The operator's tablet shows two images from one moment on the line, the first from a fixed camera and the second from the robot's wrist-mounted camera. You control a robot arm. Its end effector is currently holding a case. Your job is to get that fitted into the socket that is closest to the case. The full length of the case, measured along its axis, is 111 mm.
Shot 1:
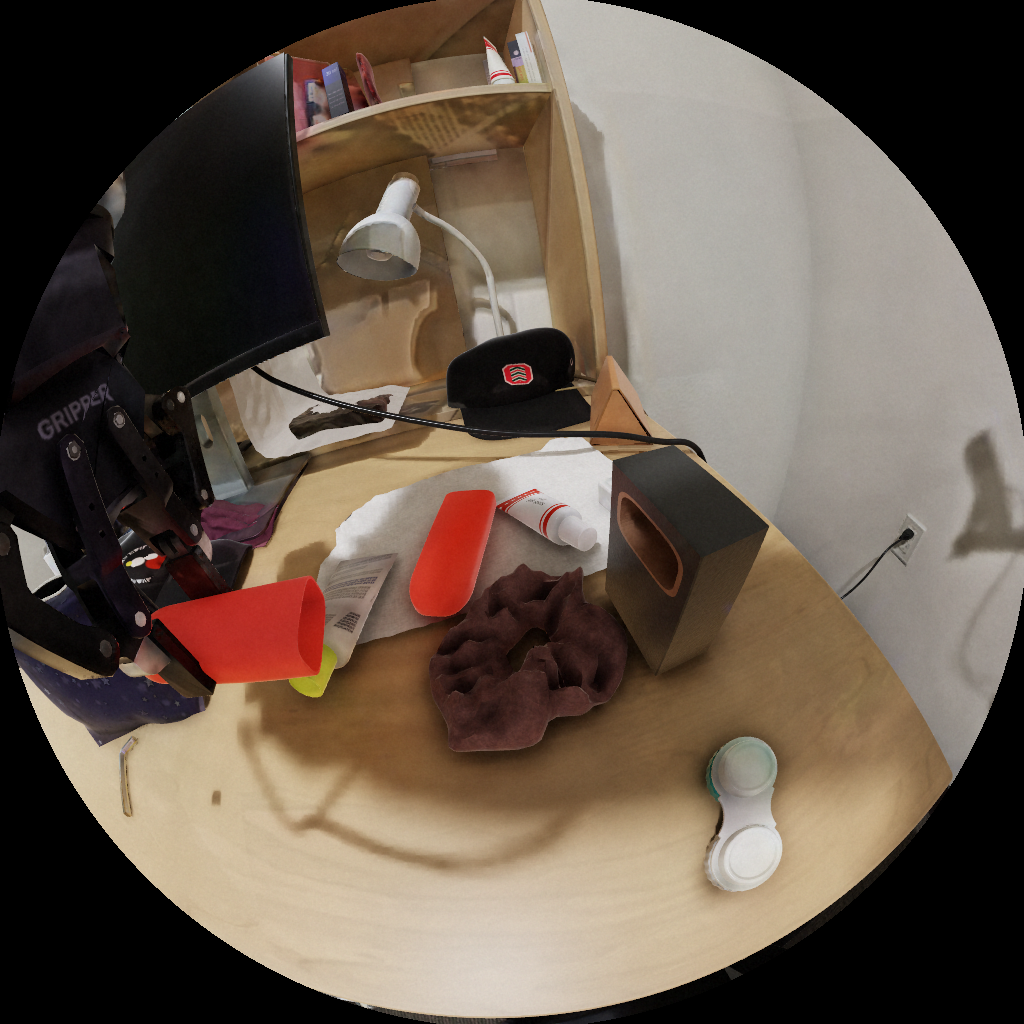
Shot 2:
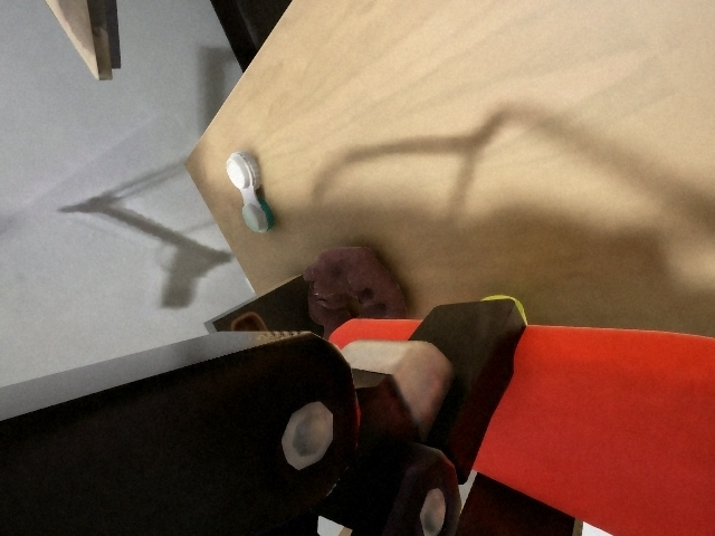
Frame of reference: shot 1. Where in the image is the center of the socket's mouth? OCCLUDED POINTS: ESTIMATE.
(646, 541)
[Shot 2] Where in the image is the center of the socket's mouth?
(255, 342)
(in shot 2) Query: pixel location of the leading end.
(361, 367)
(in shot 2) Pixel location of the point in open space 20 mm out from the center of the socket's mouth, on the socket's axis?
(265, 343)
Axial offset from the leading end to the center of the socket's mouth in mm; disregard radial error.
133.4 mm
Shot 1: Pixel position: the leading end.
(312, 623)
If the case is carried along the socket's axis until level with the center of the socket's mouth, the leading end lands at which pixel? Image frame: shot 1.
(642, 528)
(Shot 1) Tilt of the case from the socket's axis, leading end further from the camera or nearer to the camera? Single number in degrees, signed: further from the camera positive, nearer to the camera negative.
3
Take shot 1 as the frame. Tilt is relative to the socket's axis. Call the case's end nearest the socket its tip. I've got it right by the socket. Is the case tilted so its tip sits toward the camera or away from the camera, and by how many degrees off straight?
Tip away from the camera, 3°
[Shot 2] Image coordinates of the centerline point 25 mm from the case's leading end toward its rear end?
(403, 378)
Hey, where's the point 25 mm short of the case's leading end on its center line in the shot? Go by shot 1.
(261, 631)
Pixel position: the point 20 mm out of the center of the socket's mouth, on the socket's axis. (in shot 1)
(601, 557)
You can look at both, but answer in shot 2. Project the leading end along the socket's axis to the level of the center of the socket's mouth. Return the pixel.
(253, 349)
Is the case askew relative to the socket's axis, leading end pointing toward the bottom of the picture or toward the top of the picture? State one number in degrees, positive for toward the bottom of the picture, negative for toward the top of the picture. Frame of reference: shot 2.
-3
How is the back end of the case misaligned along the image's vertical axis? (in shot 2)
Tilted down
